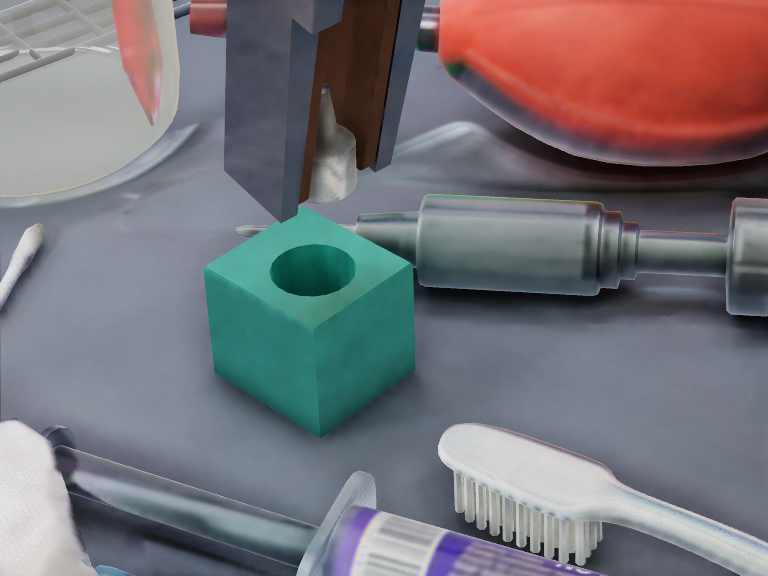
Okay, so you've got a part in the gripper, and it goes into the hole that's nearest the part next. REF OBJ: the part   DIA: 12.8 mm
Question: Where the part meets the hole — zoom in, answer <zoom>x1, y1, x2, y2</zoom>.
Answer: <zoom>130, 100, 480, 450</zoom>
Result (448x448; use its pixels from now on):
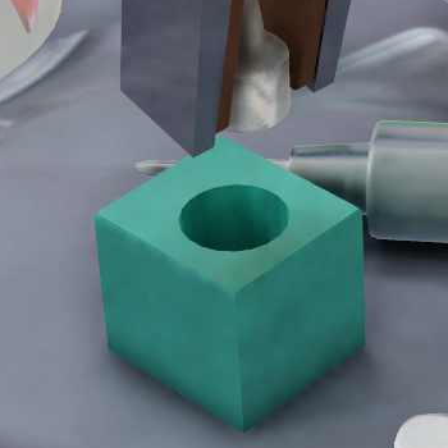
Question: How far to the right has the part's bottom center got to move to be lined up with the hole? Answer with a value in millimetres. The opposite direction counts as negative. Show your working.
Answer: Bottom at (243, 106), hole at (234, 217)
Gap along the axis ≈ 22.2 mm
Pushed straight in, it lands at (251, 232)
Its miss has a component of 16.2 px to the right
Scale that way ≈ 6.84 px/mm
Offset = 16.2 / 6.84 = 2.4 mm
=> -2.4
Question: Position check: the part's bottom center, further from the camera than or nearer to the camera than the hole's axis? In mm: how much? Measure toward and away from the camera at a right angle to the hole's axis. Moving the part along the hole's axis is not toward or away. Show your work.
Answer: Bottom at (243, 106), hole at (234, 217)
Gap along the axis ≈ 22.2 mm
Pushed straight in, it lands at (251, 232)
Its miss has a component of 15.6 px nearer to the camera
Scale that way ≈ 4.13 px/mm
Offset = 15.6 / 4.13 = 3.8 mm
=> Nearer, 3.8 mm
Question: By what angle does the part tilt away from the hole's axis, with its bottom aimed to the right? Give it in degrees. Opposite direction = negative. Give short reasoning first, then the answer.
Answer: Bottom at (243, 106)
10 mm back along its center line: (241, 46)
If it were straight, that would be at (240, 46)
The difference has a component of 1.2 px to the right
At about 7.27 px/mm, that's 1.2 / 7.27 = 0.2 mm
Its top leans asin(0.2 / 10) = 1° that way, so its bottom points to the left
=> -1
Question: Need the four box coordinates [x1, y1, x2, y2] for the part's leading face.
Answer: [197, 81, 289, 132]
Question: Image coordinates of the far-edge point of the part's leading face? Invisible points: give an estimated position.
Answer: (242, 81)
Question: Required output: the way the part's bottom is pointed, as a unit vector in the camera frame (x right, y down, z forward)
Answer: [0.01, 0.80, 0.61]
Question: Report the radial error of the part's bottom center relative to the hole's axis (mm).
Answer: 4.5 mm
